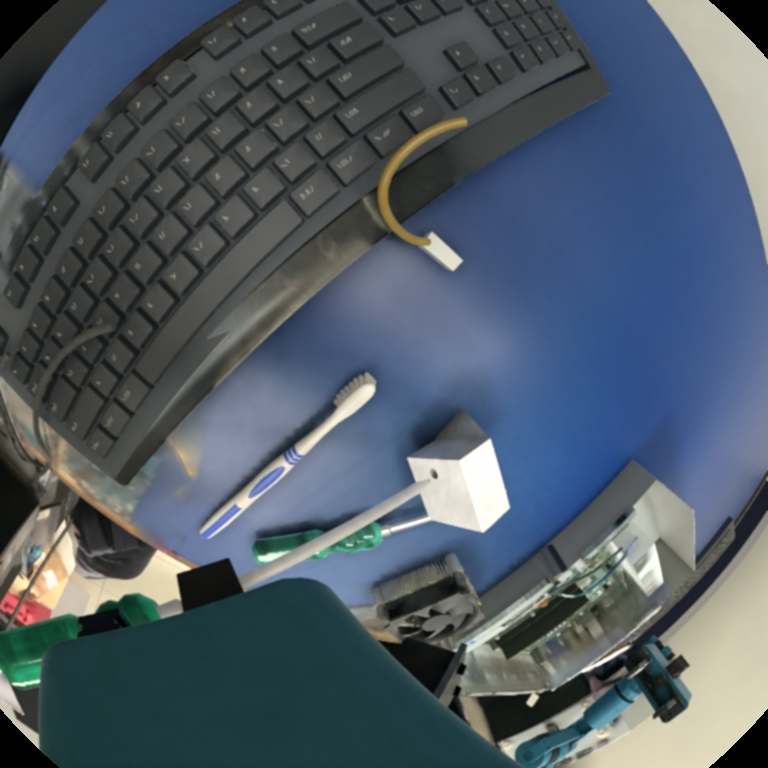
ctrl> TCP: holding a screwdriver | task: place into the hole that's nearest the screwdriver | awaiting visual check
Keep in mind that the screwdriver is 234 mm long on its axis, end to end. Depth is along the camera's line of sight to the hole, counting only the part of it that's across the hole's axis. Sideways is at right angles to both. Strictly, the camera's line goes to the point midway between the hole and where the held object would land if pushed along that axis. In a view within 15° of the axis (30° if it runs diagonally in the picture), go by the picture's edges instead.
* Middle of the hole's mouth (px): (433, 473)
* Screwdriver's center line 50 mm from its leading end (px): (360, 521)
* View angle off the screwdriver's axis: 51°
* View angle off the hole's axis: 57°
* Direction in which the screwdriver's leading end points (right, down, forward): [0.74, -0.24, 0.63]
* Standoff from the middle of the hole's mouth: 7.7 mm
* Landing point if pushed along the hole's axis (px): (439, 473)
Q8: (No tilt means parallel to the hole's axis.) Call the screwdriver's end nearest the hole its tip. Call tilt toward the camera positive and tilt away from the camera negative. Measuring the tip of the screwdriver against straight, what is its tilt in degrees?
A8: -7°
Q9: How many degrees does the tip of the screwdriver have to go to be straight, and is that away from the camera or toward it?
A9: 7°, toward the camera
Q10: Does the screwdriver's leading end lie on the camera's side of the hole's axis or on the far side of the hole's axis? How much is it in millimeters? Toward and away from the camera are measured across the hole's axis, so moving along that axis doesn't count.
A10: Camera's side, 5.0 mm
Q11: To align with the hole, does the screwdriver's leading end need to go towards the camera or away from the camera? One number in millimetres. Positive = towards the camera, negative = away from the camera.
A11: -5.0
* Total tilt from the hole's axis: 7°
